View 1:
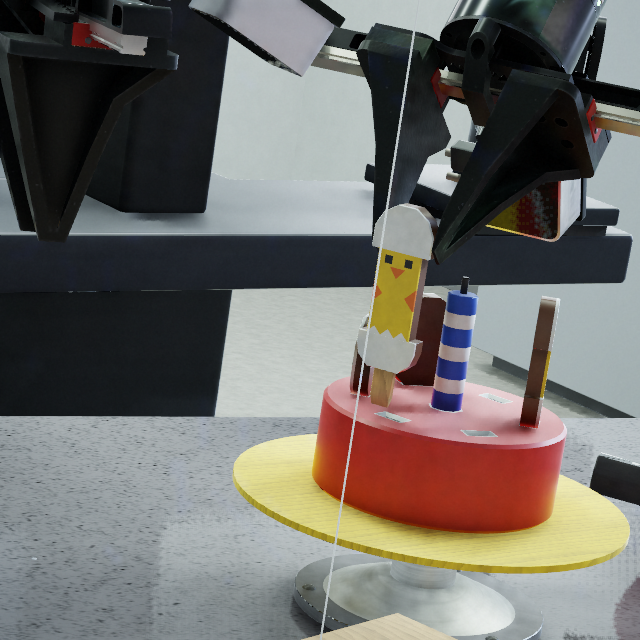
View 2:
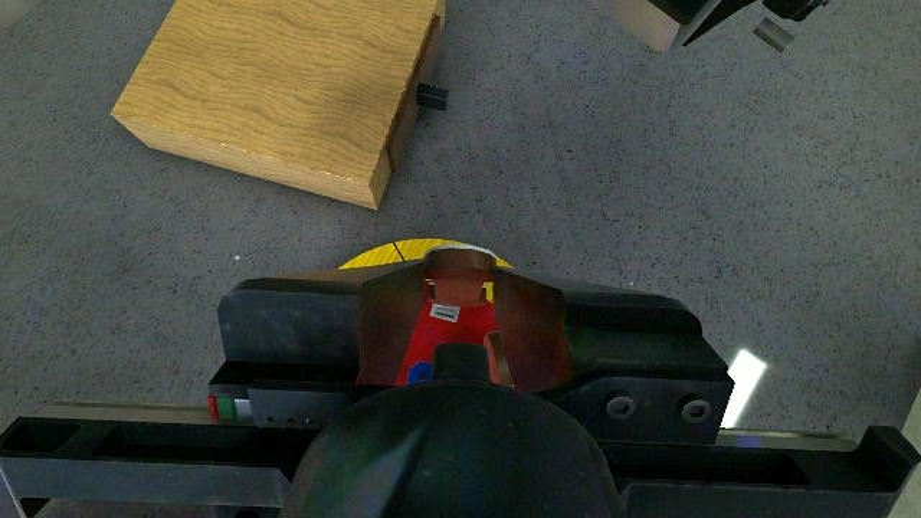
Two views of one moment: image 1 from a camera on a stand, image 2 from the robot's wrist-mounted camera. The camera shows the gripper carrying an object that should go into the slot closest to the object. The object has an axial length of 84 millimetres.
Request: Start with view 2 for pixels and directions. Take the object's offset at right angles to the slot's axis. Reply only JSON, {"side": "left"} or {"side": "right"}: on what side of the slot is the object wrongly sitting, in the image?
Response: {"side": "right"}
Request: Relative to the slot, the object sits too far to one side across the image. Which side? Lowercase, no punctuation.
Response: right
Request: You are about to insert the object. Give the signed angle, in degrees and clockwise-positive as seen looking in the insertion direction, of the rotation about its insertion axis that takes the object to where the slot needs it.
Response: +11.7°
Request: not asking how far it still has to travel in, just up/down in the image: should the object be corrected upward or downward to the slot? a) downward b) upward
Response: a
